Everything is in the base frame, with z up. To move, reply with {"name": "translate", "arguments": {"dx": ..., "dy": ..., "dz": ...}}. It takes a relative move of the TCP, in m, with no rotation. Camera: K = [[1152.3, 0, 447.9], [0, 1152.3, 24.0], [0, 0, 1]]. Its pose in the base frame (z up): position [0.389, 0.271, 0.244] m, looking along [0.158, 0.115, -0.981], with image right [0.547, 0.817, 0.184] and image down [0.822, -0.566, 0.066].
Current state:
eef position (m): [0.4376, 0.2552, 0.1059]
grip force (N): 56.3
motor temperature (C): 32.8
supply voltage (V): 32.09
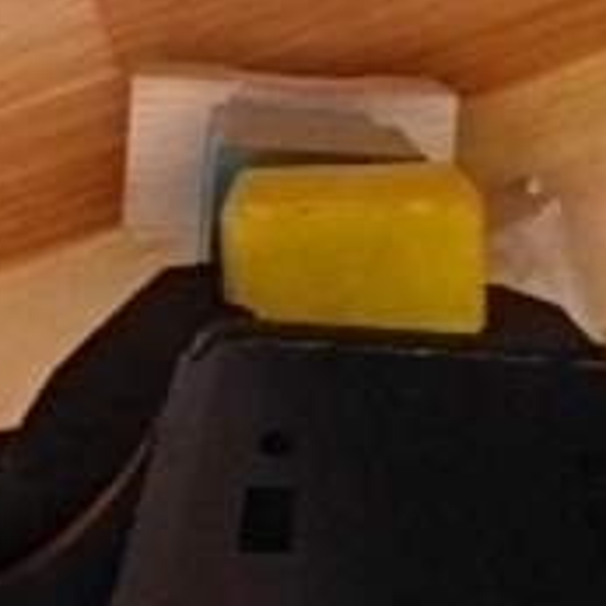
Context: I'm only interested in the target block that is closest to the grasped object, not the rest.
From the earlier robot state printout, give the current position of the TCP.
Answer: [0.4376, 0.2552, 0.1059]

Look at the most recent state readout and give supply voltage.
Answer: 32.09 V
